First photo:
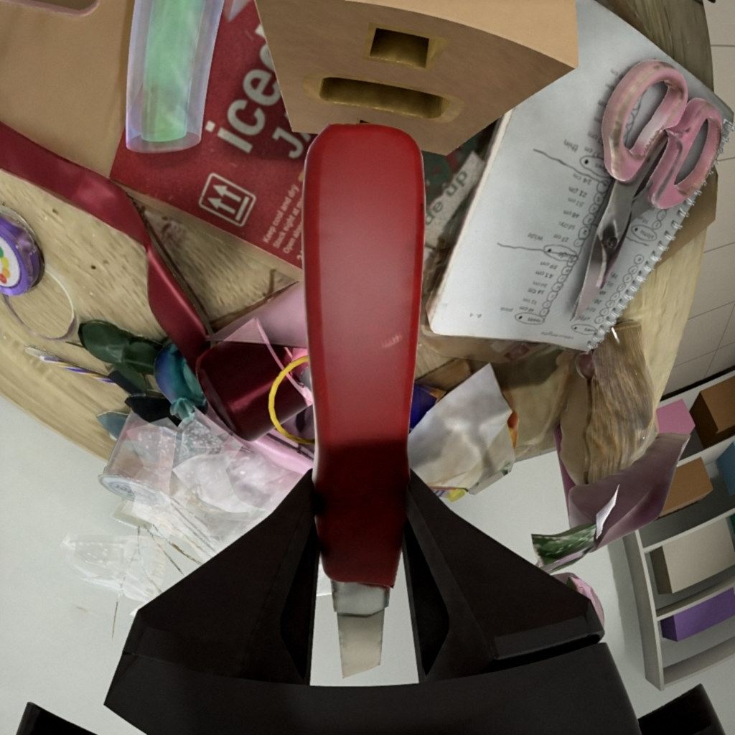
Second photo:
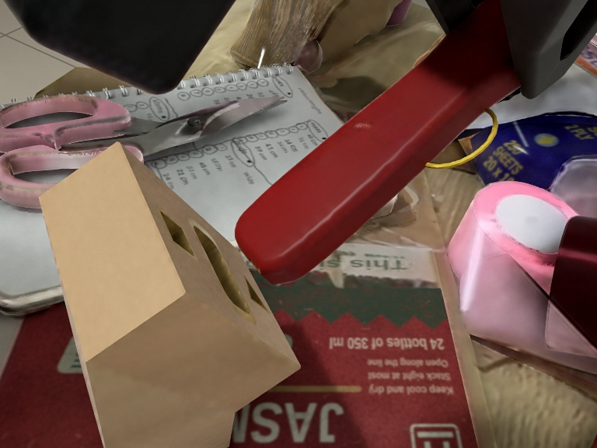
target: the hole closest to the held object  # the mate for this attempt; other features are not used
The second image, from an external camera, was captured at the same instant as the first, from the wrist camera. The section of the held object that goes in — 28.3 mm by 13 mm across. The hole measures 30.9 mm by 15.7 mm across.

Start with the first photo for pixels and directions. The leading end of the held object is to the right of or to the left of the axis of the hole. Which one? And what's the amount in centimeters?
0.35 cm left
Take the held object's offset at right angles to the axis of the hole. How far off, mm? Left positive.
3.5 mm
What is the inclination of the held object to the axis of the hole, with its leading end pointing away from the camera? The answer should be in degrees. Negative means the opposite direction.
1
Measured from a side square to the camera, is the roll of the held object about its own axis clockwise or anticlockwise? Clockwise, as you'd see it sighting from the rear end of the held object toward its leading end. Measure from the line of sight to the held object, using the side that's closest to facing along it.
Clockwise
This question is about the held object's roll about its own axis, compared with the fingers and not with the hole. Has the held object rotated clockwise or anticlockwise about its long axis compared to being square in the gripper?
Clockwise
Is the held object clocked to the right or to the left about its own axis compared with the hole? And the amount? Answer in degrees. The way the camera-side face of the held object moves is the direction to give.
7° right
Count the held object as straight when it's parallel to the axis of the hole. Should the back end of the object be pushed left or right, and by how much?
Left, 7°
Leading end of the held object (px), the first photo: [363, 128]
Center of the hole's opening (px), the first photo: [383, 98]
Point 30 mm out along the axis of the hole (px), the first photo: [365, 212]
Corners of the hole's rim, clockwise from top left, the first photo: [318, 75], [455, 100], [436, 120], [319, 101]
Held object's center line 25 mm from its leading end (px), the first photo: [362, 227]
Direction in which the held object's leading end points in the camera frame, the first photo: [0.01, -0.96, -0.28]
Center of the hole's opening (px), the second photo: [221, 268]
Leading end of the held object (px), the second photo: [251, 262]
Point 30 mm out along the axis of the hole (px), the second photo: [303, 212]
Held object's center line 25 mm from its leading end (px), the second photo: [314, 206]
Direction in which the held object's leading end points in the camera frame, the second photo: [-0.75, 0.66, -0.01]
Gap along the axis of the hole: 0.87 cm
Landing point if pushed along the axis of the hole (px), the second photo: [227, 278]
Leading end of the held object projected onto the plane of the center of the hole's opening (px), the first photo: [368, 97]
